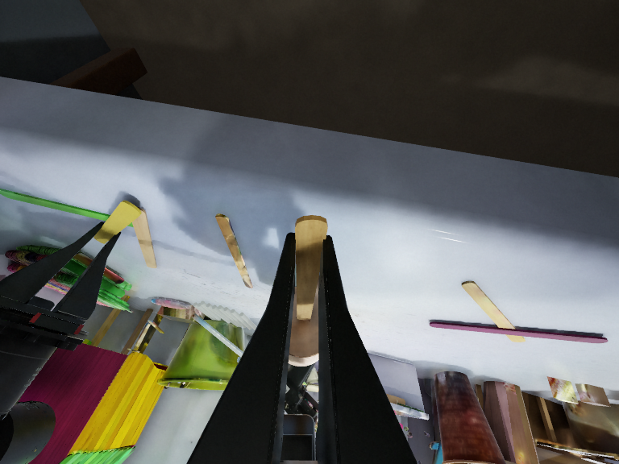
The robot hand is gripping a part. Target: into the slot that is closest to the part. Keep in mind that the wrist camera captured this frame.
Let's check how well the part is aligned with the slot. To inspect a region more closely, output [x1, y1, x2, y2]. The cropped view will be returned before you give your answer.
[260, 270, 360, 370]
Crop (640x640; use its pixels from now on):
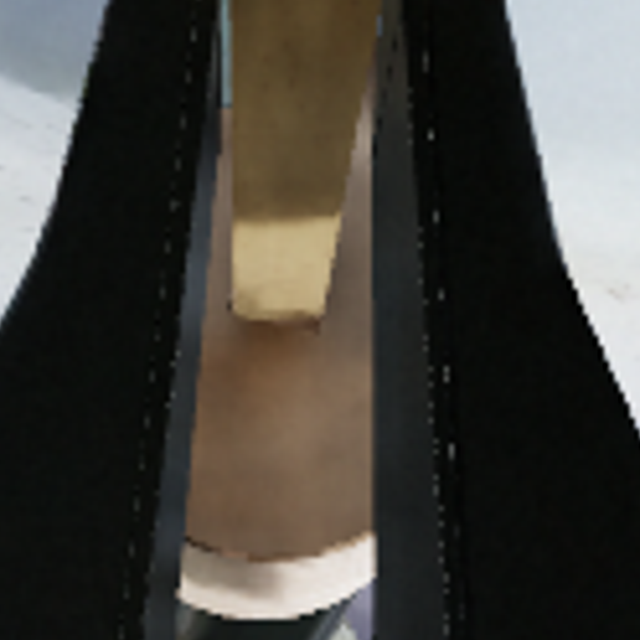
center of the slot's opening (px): (275, 310)
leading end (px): (278, 312)
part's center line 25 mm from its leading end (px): (282, 260)
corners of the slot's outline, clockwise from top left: (233, 288), (322, 311), (317, 333), (227, 309)
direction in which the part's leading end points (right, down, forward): [-0.04, 0.53, 0.84]
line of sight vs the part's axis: 12 deg
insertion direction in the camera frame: [-0.05, 0.57, 0.82]
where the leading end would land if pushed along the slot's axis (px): (278, 314)
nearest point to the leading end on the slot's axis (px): (275, 308)

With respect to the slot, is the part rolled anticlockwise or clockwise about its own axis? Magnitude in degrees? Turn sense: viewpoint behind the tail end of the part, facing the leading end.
15 deg anticlockwise

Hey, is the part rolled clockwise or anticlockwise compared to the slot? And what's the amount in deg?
15 deg anticlockwise

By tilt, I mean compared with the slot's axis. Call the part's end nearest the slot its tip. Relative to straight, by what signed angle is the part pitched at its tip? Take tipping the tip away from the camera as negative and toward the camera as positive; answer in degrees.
-3°

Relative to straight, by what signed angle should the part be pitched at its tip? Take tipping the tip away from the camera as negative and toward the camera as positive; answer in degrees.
+3°

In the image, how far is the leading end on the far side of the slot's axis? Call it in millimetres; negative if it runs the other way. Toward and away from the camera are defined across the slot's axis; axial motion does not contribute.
-0.3
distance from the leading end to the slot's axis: 0.5 mm
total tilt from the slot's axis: 3 deg
